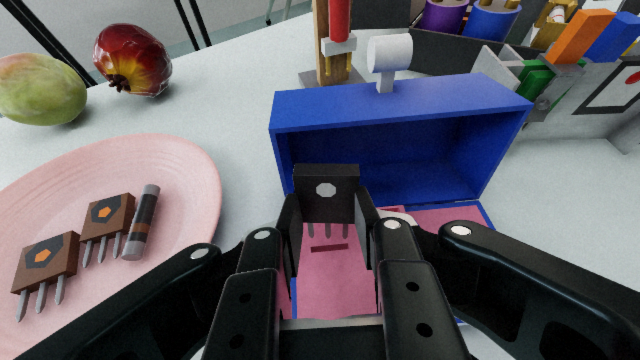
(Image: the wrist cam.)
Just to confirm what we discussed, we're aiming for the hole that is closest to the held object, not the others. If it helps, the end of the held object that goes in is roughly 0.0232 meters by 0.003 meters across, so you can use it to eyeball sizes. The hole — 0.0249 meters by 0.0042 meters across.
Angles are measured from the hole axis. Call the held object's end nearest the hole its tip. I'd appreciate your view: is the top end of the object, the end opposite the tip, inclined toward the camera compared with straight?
No
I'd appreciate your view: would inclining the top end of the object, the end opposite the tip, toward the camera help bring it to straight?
Yes
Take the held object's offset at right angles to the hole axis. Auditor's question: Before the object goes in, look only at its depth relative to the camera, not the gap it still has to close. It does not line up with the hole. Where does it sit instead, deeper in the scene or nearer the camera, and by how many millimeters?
Deeper in the scene, 1.2 mm
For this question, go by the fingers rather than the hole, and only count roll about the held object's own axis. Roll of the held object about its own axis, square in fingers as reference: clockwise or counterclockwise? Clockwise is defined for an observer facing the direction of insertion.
Clockwise
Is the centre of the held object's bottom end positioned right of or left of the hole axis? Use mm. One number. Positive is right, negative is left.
-0.5
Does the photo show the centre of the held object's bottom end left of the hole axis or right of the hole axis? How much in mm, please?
0.5 mm left
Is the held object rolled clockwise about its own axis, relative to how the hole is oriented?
Yes
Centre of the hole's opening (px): (329, 247)
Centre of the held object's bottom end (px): (328, 238)
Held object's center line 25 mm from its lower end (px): (327, 211)
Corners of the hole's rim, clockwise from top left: (310, 246), (348, 243), (349, 249), (310, 252)
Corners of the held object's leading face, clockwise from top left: (310, 236), (346, 237), (346, 240), (310, 238)
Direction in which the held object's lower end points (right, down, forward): [0.04, 0.75, 0.67]
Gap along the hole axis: 13.0 mm
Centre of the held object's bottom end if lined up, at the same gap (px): (329, 240)
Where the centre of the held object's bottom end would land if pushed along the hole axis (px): (328, 246)
